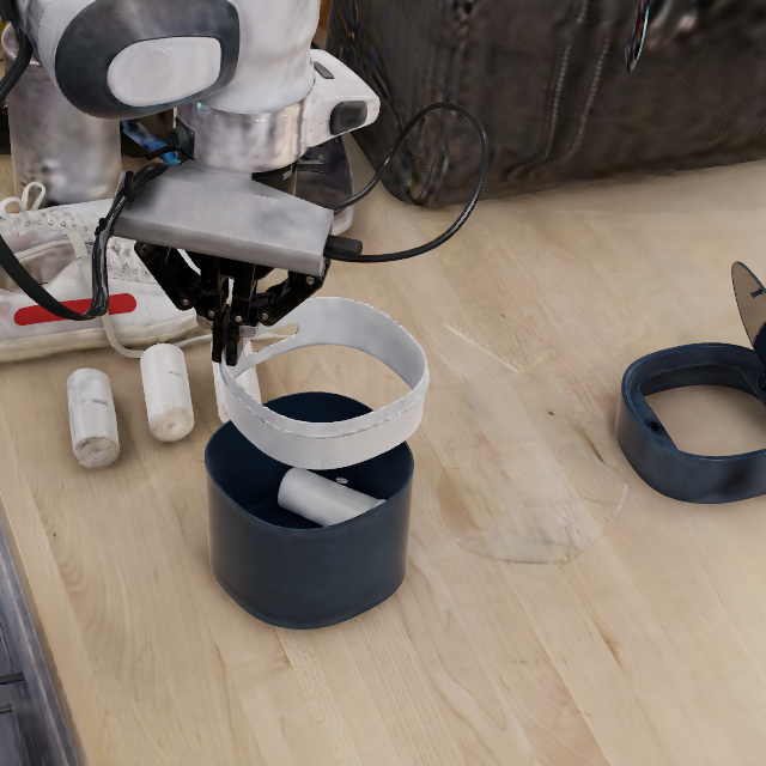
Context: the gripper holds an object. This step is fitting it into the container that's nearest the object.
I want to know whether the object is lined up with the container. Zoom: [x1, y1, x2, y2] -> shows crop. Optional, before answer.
[110, 230, 560, 680]
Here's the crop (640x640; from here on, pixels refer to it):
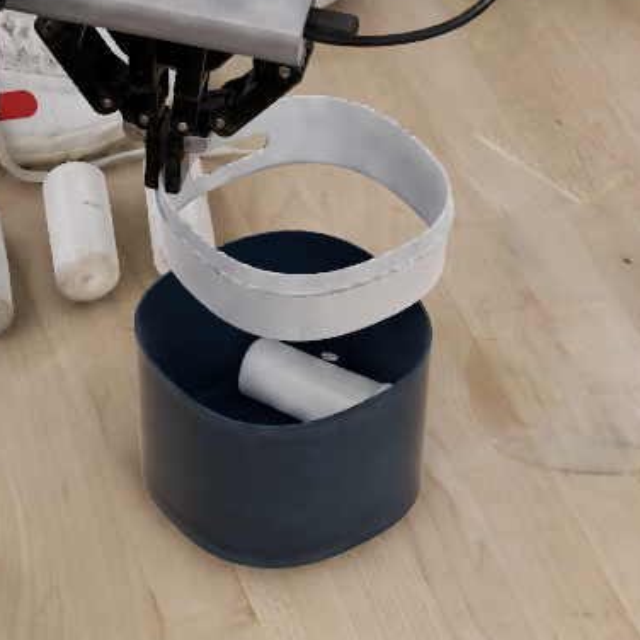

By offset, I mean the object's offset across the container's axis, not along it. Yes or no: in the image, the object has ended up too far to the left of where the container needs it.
No

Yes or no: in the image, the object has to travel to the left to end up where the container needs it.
Yes

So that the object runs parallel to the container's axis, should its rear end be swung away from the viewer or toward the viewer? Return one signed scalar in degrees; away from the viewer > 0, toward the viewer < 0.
-1

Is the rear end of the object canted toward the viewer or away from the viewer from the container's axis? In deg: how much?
1° away

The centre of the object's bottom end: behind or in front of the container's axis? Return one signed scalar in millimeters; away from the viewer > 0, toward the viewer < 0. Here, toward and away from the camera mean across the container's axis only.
33

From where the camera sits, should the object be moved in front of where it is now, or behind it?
in front
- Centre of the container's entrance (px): (282, 326)
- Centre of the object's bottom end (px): (303, 249)
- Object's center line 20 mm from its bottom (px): (304, 216)
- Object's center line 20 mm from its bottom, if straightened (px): (303, 217)
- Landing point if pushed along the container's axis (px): (302, 281)
